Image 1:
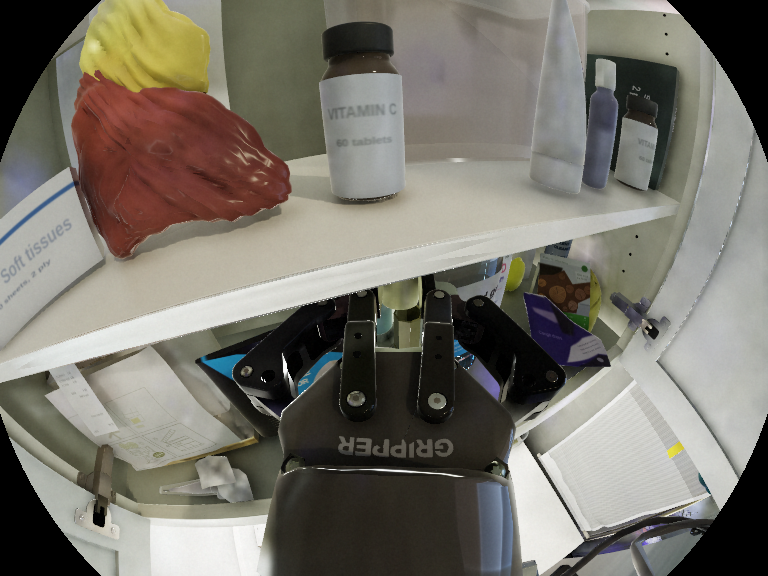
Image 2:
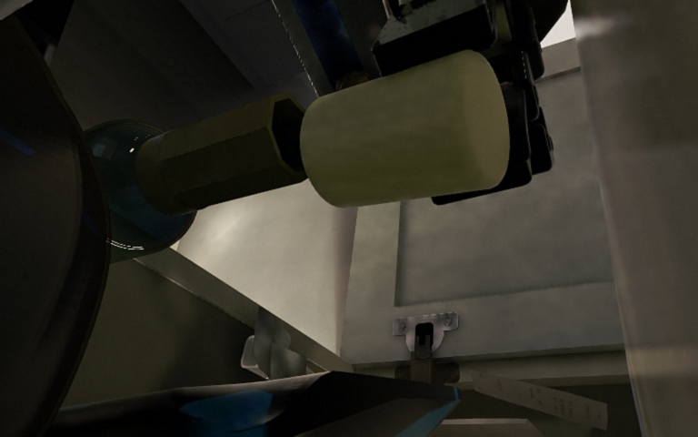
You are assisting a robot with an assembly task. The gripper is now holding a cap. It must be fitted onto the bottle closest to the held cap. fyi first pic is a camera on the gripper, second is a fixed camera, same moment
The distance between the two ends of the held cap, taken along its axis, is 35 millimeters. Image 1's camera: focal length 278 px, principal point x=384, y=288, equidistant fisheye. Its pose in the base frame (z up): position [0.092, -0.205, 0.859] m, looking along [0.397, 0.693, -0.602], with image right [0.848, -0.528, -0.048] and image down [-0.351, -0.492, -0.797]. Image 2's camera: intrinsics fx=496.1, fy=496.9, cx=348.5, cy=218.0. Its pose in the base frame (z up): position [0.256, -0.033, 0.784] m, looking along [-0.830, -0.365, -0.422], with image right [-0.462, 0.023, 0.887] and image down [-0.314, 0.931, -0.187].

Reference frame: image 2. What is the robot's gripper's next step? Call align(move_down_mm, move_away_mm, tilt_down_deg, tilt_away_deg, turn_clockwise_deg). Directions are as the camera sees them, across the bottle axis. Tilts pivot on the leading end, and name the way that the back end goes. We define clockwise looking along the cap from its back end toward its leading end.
align(-5.9, -0.2, -3, 11, 0)
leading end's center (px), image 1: x=400, y=301
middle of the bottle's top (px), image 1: x=408, y=312
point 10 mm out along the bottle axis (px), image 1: x=408, y=301
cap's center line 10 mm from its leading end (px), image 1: x=400, y=288
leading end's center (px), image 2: x=335, y=153
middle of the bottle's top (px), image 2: x=295, y=136
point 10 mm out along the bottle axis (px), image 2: x=334, y=124
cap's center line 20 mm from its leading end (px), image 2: x=417, y=136
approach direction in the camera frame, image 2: [-0.89, 0.19, 0.42]
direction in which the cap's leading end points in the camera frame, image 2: [-0.81, 0.09, 0.58]
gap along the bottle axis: 8.2 mm
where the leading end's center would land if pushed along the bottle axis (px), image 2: x=303, y=162
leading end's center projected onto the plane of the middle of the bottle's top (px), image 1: x=400, y=310
